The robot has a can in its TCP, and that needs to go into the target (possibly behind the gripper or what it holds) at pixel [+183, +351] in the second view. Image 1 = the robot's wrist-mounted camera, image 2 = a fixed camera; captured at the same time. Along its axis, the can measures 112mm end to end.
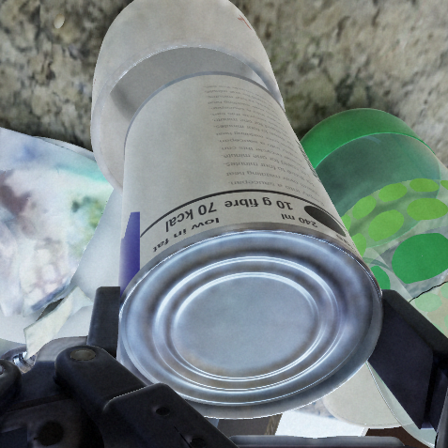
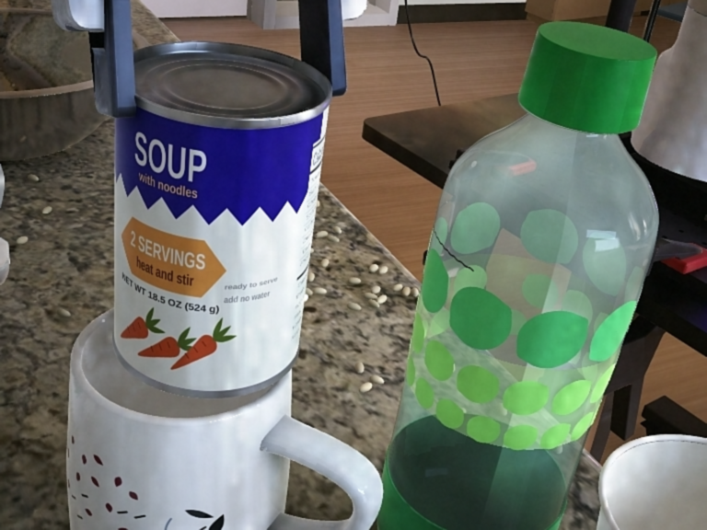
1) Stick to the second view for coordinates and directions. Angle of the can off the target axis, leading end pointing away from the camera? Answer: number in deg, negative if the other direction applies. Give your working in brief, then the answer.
Leading end at (207, 339)
50 mm back along its center line: (214, 233)
If it were straight, that would be at (212, 232)
The difference has a component of 0.3 px closer to the camera
At about 1.28 px/mm, that's 0.3 / 1.28 = 0.2 mm
Its tail end leans asin(0.2 / 50) = 0° that way
Answer: 0
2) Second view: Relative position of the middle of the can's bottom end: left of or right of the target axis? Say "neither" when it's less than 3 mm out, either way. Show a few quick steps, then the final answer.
Leading end at (207, 339), target at (183, 351)
Gap along the axis ≈ 6.3 mm
Pushed straight in, it lands at (207, 352)
Its miss has a component of 23.6 px right
Scale that way ≈ 2.48 px/mm
Offset = 23.6 / 2.48 = 9.5 mm
Answer: Right
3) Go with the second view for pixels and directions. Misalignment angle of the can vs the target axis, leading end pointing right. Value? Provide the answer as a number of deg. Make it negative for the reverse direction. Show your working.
Leading end at (207, 339)
50 mm back along its center line: (214, 233)
If it were straight, that would be at (212, 232)
The difference has a component of 2.3 px right
At about 2.66 px/mm, that's 2.3 / 2.66 = 0.9 mm
Its tail end leans asin(0.9 / 50) = 1° that way, so its leading end points left
Answer: -1
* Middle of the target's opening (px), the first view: (187, 137)
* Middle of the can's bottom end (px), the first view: (207, 152)
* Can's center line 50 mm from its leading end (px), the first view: (220, 214)
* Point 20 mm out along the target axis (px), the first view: (190, 157)
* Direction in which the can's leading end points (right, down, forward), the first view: [0.00, -0.57, 0.82]
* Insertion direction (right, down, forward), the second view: [-0.12, 0.86, 0.50]
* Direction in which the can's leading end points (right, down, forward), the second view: [-0.13, 0.85, 0.51]
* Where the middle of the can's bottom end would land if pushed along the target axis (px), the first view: (205, 146)
